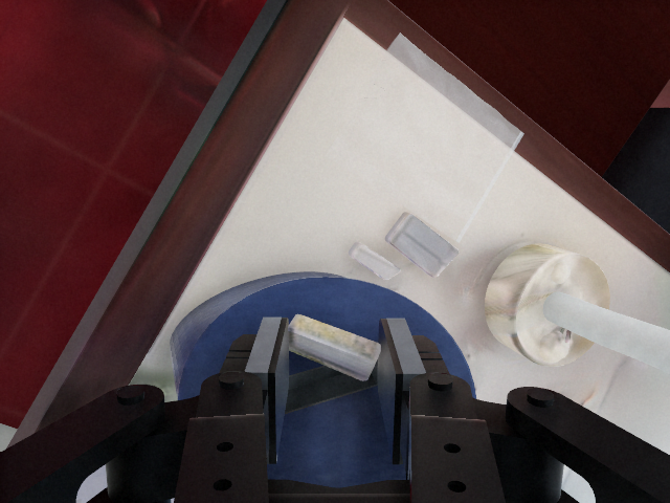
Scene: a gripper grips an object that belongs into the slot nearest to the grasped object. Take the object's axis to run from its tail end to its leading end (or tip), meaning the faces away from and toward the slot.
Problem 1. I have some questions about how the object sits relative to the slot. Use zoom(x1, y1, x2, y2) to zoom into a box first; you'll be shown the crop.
zoom(220, 270, 400, 450)
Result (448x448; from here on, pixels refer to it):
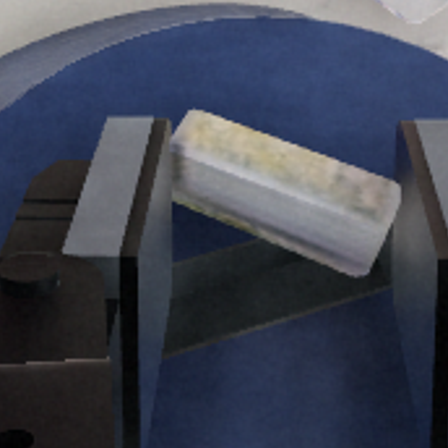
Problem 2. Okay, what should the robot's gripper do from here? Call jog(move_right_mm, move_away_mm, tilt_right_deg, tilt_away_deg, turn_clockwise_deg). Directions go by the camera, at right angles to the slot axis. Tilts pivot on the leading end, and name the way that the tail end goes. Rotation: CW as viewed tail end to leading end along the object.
jog(0.0, -0.1, 0, 0, -44)
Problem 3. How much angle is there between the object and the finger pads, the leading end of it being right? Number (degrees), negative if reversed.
-1
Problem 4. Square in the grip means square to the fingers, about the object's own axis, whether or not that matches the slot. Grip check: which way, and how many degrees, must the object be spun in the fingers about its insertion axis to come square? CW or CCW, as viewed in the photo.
CCW 24°
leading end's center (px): [274, 224]
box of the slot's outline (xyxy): [132, 208, 408, 355]
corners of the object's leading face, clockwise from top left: [188, 167], [385, 241], [365, 284], [165, 206]
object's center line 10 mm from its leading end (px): [277, 169]
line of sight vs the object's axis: 36°
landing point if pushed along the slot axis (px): [271, 278]
